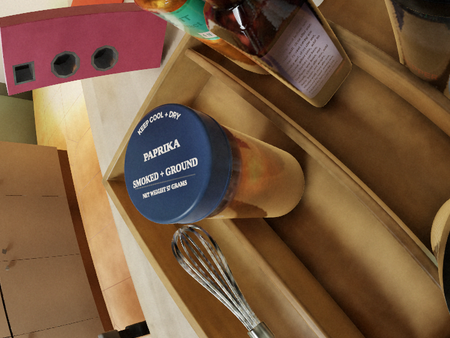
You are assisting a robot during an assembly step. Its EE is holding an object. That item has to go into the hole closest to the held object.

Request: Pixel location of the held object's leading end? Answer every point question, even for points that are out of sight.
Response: x=180, y=228
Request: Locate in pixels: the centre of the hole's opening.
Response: x=65, y=64
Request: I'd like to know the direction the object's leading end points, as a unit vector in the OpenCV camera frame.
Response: [-0.57, -0.70, 0.42]
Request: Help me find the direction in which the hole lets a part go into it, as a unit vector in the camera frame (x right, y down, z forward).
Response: [-0.55, -0.68, 0.49]
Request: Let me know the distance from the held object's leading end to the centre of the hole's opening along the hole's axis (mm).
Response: 191 mm
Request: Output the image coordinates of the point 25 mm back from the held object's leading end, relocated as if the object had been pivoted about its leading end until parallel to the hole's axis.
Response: x=211, y=271
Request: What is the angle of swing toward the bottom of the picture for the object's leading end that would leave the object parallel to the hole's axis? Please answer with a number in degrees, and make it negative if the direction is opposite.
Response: 4
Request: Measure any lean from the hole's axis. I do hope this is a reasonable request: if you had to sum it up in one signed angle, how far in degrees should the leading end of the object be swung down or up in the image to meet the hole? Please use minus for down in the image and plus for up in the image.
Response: -4°
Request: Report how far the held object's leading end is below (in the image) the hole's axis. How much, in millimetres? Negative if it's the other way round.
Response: -2
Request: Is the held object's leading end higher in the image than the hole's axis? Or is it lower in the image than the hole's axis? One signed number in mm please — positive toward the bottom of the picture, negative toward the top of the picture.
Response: -2
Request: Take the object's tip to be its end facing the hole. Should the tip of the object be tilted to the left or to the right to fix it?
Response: The tip should be tilted to the right.
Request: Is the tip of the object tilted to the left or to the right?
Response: The tip is tilted to the left.
